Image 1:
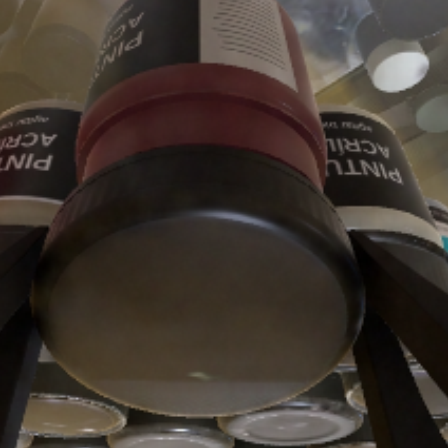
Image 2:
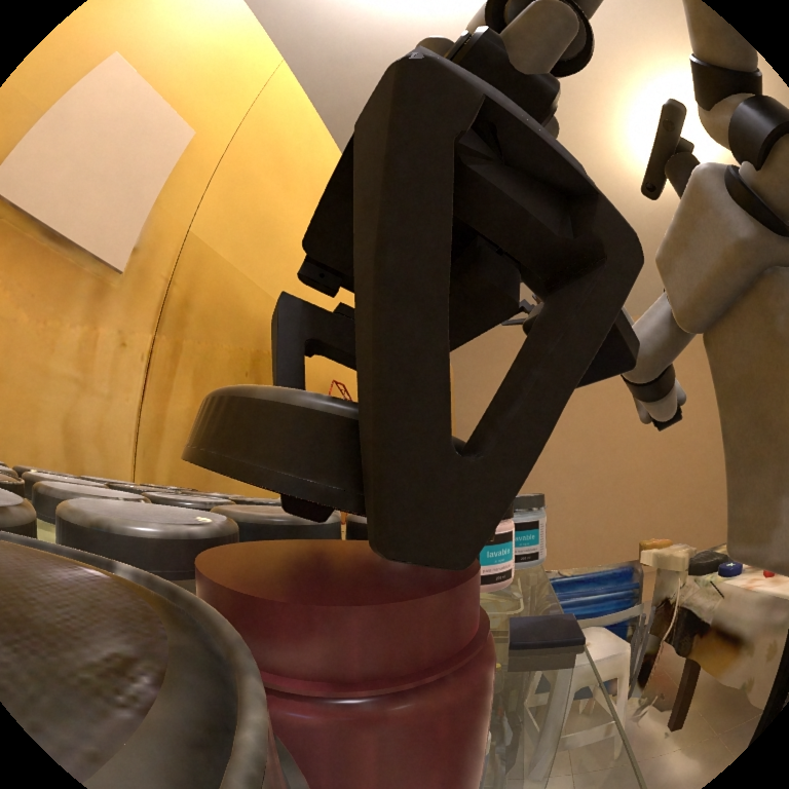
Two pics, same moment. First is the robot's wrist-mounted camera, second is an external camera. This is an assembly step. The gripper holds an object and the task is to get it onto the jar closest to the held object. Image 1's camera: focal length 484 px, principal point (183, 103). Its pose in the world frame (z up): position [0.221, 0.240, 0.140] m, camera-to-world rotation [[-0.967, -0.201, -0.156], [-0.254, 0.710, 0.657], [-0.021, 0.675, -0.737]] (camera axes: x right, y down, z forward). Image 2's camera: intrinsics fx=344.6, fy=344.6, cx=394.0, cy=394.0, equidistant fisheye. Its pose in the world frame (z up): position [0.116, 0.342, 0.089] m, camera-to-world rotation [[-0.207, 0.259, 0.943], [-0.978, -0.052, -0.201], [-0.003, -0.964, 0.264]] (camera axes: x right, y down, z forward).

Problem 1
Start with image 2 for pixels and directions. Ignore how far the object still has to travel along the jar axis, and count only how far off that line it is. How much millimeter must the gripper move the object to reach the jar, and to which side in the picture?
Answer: 0.6 mm to the right
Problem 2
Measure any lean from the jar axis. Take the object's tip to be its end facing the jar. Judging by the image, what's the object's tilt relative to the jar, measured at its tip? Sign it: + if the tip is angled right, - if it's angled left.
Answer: -14°
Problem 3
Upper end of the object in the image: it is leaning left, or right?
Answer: right
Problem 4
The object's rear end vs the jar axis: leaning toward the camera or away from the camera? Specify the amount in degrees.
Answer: away, 4°
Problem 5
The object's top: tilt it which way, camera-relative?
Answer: Toward the camera.
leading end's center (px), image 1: (196, 270)
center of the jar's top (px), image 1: (200, 226)
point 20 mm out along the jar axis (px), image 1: (200, 306)
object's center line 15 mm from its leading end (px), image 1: (196, 328)
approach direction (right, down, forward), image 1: [0.02, -0.68, 0.74]
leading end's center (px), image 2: (334, 509)
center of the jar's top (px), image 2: (337, 560)
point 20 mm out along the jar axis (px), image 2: (337, 471)
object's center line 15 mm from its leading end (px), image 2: (351, 445)
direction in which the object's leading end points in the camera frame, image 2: [-0.22, 0.91, -0.36]
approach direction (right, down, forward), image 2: [0.00, 0.96, -0.26]
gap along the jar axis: 11.6 mm
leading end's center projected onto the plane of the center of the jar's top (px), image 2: (334, 559)
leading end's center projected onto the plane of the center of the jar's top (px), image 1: (196, 227)
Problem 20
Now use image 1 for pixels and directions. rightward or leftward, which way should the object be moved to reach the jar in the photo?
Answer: rightward
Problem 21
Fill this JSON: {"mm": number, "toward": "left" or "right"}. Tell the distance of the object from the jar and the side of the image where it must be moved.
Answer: {"mm": 1.0, "toward": "right"}
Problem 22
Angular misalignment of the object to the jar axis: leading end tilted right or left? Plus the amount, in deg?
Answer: 0°
